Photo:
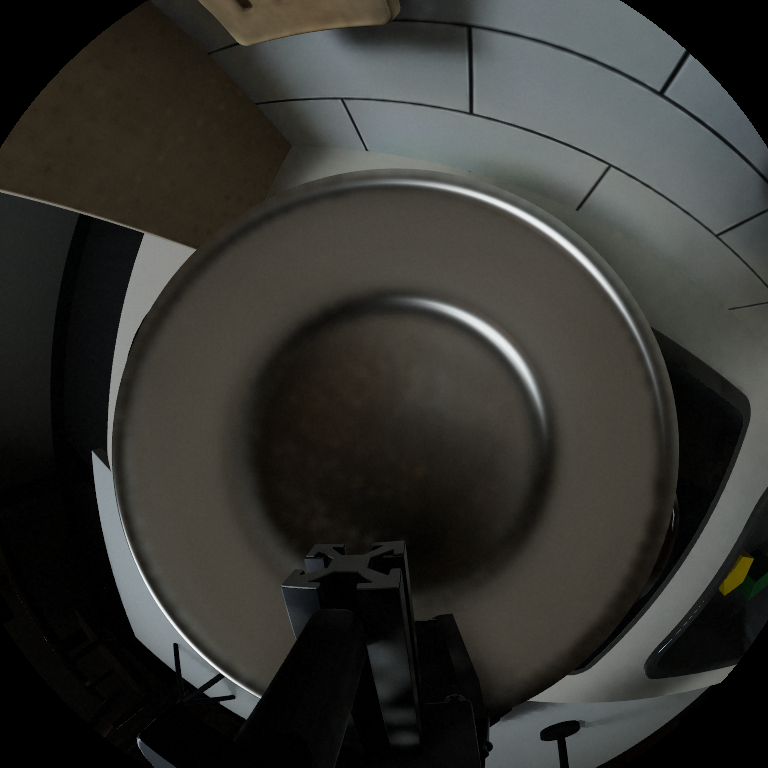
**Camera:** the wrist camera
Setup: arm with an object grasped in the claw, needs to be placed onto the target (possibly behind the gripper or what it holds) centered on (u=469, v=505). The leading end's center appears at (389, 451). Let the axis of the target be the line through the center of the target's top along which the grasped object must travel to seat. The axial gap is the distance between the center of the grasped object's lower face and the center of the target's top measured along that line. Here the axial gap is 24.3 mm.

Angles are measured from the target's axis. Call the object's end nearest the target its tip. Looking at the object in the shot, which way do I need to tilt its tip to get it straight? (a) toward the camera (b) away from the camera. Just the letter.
a
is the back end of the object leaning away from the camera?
no
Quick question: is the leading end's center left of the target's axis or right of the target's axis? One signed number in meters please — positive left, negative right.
0.0319
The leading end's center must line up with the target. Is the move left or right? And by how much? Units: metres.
Right, 0.0319 m
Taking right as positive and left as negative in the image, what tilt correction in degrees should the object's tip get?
4°
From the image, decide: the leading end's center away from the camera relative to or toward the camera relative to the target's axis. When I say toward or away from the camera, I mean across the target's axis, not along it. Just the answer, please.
Toward
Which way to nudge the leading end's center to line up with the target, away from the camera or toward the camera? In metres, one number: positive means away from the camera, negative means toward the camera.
0.0254
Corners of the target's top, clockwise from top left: (270, 214), (746, 415), (581, 670), (195, 518)
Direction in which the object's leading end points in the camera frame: [0.11, 0.20, 0.97]
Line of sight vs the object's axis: 5°
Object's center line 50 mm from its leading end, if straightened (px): (328, 531)
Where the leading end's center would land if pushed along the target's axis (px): (402, 434)
